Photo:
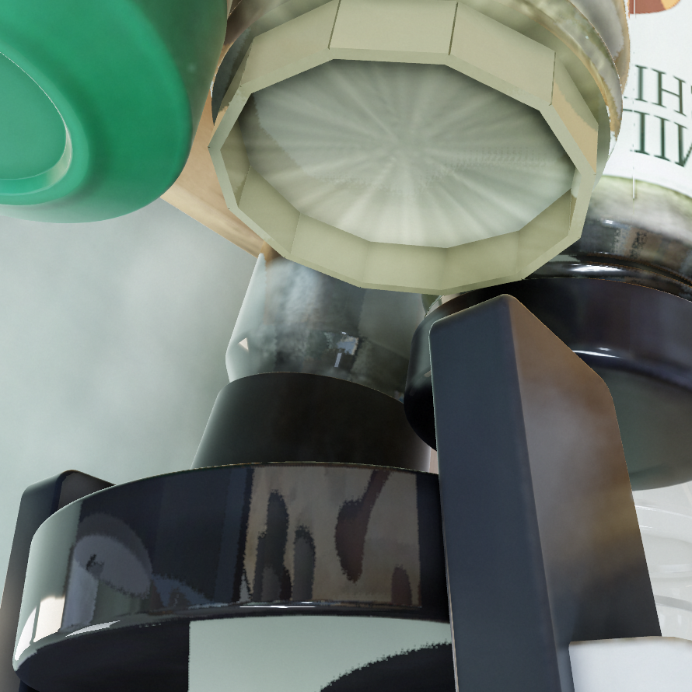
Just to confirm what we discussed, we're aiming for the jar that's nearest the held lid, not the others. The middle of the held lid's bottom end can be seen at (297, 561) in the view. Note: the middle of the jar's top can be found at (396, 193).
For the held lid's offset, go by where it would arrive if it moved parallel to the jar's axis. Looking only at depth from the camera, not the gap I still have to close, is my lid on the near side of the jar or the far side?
It's on the far side.
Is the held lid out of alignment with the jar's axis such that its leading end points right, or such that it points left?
left
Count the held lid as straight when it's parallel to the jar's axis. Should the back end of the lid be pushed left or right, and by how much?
Left, 11°
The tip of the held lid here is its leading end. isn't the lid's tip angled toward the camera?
no
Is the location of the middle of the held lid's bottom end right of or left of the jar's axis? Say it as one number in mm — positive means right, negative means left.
-3
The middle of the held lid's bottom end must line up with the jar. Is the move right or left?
right
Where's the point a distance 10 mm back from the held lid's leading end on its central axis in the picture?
(297, 670)
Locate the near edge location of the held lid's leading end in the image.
(307, 458)
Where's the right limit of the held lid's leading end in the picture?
(547, 563)
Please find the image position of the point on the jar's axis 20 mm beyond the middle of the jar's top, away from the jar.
(368, 347)
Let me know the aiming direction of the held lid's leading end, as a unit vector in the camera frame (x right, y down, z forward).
[-0.02, -0.85, 0.53]
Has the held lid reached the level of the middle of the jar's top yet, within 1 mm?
no
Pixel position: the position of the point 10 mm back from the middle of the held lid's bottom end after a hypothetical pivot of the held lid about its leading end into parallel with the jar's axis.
(276, 669)
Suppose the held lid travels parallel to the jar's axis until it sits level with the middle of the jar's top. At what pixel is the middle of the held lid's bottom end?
(365, 217)
